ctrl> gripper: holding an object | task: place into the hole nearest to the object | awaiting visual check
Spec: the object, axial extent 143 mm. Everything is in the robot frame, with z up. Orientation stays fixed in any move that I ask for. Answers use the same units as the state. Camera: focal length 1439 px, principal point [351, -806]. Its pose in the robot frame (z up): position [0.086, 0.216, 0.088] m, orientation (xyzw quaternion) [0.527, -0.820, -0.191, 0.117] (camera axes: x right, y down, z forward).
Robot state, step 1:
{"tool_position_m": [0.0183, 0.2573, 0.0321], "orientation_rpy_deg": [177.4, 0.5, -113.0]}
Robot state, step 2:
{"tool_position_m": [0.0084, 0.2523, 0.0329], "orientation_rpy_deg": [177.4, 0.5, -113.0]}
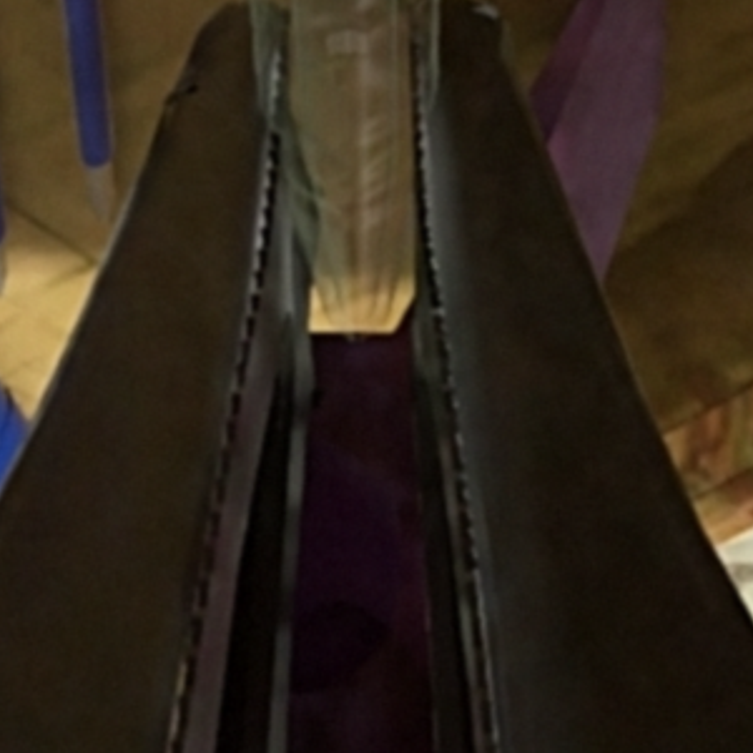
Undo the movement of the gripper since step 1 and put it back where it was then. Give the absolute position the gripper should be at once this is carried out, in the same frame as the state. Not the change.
[0.0183, 0.2573, 0.0321]
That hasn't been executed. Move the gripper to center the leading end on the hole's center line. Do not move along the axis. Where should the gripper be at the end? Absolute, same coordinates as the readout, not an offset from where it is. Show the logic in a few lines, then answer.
Now at [0.0084, 0.2523, 0.0329]
Move by [0.0011, 0.0030, 0.0091]
x: 0.0084 + 0.0011 = 0.0095
y: 0.2523 + 0.0030 = 0.2553
z: 0.0329 + 0.0091 = 0.0420
Answer: [0.0095, 0.2553, 0.0420]
